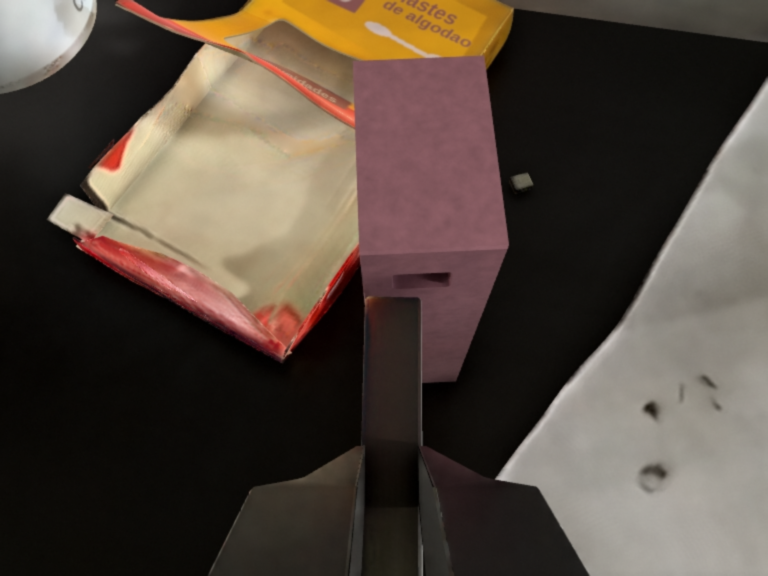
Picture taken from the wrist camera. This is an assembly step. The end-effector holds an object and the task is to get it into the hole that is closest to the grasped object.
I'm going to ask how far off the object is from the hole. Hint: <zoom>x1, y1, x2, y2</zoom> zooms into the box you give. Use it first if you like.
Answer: <zoom>270, 230, 530, 490</zoom>
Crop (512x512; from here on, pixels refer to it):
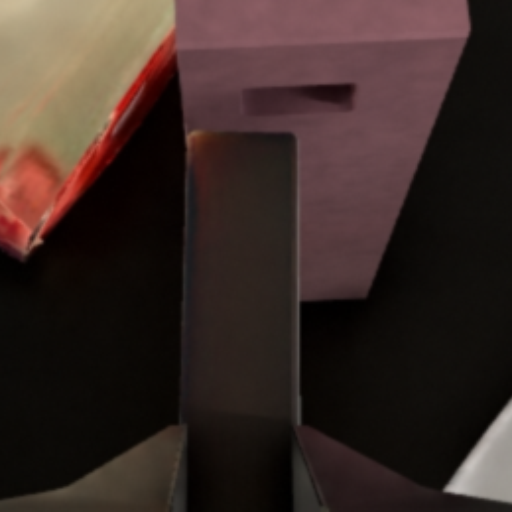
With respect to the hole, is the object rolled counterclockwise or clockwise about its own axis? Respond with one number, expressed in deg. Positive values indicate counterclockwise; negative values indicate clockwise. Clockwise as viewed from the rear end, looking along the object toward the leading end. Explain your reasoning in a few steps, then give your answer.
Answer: Across its leading end, its midline runs from x=187, y=138 to x=296, y=140
Matched to the hole, that would run from x=187, y=138 to x=297, y=139
So it's rolled about 1° clockwise
So: -1
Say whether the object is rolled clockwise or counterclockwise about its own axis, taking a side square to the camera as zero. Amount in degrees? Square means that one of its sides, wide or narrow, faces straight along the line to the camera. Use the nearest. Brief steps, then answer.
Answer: Across its leading end, its midline runs from x=187, y=138 to x=296, y=140
Square to the camera, that would run from x=187, y=138 to x=297, y=139
So it's rolled about 1° clockwise
So: Clockwise, 1 degree
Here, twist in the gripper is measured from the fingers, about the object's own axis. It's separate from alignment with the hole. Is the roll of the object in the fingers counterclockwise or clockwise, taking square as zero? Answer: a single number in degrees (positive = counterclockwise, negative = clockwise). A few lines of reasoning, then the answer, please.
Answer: Across its leading end, its midline runs from x=187, y=138 to x=296, y=140
Square in the fingers, that would run from x=187, y=138 to x=296, y=140
So it's rolled about 0°
So: 0
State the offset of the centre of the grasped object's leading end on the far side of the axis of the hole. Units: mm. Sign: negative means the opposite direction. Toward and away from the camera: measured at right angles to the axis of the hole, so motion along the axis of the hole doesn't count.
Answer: -0.4
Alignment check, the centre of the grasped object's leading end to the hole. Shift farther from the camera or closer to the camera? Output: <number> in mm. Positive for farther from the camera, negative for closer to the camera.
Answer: 0.4
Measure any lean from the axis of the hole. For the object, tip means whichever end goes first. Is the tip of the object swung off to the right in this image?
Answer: Yes.
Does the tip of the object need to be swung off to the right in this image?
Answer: No.
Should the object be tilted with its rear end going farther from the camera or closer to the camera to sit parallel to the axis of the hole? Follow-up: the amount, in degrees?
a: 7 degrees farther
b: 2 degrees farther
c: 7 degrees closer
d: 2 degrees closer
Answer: d
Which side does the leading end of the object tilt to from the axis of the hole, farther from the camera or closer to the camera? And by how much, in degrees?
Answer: Closer, 2 degrees
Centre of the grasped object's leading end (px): x=242, y=139
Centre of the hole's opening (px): x=299, y=100
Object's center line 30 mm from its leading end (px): x=238, y=473
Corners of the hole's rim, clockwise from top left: x=240, y=88, x=361, y=82, x=354, y=111, x=240, y=116
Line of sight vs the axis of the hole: 67 degrees
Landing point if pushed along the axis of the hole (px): x=240, y=102
